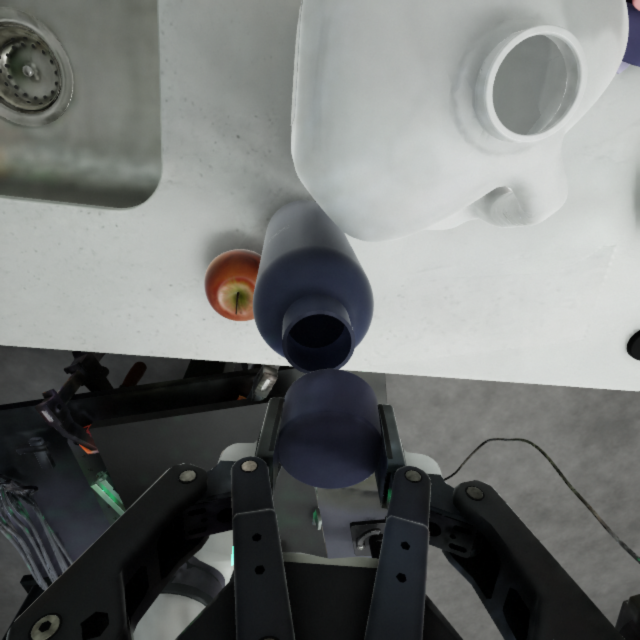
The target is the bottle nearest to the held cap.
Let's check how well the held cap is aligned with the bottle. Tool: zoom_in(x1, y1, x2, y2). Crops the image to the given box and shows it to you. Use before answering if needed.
zoom_in(220, 280, 430, 490)
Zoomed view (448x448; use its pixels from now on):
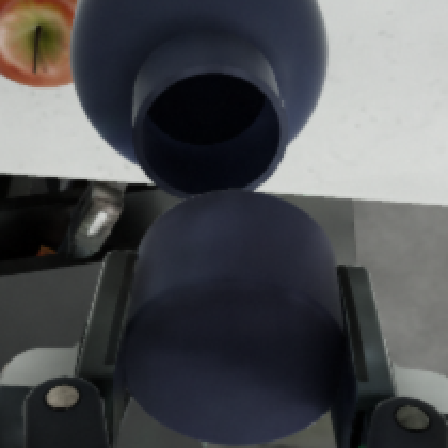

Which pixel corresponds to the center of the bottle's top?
x=211, y=136

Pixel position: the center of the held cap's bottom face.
x=236, y=270

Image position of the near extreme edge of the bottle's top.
x=200, y=64

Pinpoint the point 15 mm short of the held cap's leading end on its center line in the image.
x=234, y=320

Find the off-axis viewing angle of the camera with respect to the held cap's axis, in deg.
40

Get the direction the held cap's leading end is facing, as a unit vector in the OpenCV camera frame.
[0.04, -0.47, 0.88]

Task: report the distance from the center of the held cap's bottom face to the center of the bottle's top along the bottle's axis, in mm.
29.7

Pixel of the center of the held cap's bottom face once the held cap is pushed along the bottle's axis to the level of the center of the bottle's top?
x=224, y=195

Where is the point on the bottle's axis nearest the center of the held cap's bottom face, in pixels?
x=221, y=206

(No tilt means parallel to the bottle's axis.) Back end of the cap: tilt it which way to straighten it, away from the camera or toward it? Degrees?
Toward the camera, 2°

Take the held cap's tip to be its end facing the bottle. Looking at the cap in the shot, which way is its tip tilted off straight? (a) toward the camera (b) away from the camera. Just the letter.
a

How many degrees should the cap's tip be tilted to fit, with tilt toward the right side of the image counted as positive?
-7°

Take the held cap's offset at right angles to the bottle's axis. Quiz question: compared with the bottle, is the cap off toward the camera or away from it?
Away from it

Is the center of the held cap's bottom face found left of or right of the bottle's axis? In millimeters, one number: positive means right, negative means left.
1.2

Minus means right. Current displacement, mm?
-1.2 mm
